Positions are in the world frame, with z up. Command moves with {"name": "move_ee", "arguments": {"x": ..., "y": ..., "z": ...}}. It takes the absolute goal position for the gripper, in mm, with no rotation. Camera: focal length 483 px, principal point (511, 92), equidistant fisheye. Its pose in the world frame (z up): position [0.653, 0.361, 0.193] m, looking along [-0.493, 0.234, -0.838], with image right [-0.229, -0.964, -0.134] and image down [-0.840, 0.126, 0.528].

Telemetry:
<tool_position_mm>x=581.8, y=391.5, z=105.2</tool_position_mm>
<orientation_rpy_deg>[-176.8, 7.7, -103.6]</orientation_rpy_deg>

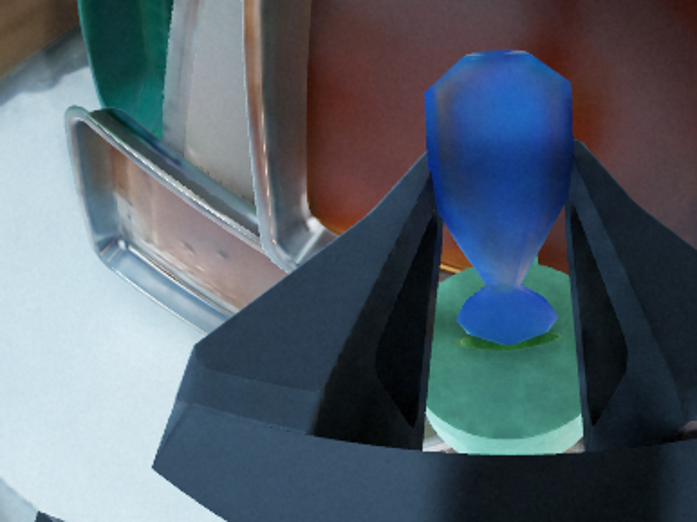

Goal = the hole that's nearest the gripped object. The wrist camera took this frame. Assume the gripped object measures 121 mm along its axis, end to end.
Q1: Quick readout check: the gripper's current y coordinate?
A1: 391.5 mm
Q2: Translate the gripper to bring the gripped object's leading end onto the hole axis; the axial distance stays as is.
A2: {"name": "move_ee", "arguments": {"x": 582.0, "y": 392.4, "z": 101.6}}
